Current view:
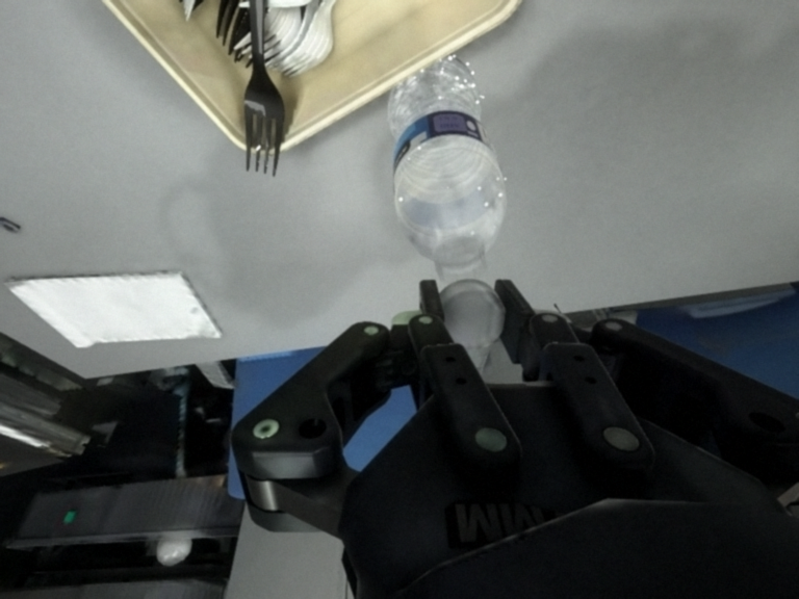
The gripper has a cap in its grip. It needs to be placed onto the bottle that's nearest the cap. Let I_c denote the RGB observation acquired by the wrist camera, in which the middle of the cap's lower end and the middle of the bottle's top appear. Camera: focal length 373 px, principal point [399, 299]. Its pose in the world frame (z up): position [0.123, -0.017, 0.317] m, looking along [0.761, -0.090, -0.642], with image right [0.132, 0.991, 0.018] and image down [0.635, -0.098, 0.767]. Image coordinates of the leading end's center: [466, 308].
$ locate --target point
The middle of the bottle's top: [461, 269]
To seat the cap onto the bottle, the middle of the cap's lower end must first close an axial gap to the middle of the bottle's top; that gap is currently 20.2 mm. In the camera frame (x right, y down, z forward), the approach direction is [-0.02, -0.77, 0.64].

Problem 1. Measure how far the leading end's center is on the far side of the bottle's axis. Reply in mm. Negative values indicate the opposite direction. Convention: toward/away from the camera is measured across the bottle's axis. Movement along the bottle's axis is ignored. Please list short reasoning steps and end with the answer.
Leading end at [466, 308], bottle at [461, 269]
Gap along the axis ≈ 20.2 mm
Pushed straight on, it lands at [460, 275]
Its miss has a component of 6.5 px further from the camera
Scale that way ≈ 1.44 px/mm
Offset = 6.5 / 1.44 = 4.5 mm
=> 4.5
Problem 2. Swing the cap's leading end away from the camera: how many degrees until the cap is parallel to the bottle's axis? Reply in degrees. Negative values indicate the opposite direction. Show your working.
Leading end at [466, 308]
10 mm back along its center line: [470, 319]
If it were straight, that would be at [469, 327]
The difference has a component of 5.6 px nearer to the camera
At about 1.37 px/mm, that's 5.6 / 1.37 = 4.1 mm
Its tail end leans asin(4.1 / 10) = 24° that way, so its leading end points further from the camera
=> -24
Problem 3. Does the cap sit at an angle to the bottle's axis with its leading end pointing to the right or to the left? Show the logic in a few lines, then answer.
Leading end at [466, 308]
10 mm back along its center line: [470, 319]
If it were straight, that would be at [469, 327]
The difference has a component of 2.4 px to the right
At about 2.4 px/mm, that's 2.4 / 2.4 = 1.0 mm
Its tail end leans asin(1.0 / 10) = 6° that way, so its leading end points to the left
=> Left
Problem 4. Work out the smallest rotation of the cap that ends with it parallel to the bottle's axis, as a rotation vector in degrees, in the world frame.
[3, 25, 0]
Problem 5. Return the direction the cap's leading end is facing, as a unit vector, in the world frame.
[0.42, -0.05, -0.91]
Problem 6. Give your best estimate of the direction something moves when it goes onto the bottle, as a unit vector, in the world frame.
[0.00, 0.00, -1.00]
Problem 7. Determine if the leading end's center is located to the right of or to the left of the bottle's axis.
Left
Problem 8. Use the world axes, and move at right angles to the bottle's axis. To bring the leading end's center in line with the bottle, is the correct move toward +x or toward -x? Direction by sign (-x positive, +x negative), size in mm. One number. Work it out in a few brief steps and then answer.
Move to the right ≈ 1.0 mm, along [-0.11, 0.99, 0.00]
Move further from the camera ≈ -4.5 mm, along [0.99, 0.11, 0.00]
x: 1.0 × -0.11 + -4.5 × 0.99 = -4.6 mm
=> 4.6
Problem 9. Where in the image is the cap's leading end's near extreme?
[459, 279]
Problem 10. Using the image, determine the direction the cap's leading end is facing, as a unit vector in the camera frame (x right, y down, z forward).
[-0.01, -0.42, 0.91]
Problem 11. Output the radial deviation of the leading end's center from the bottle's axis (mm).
4.6
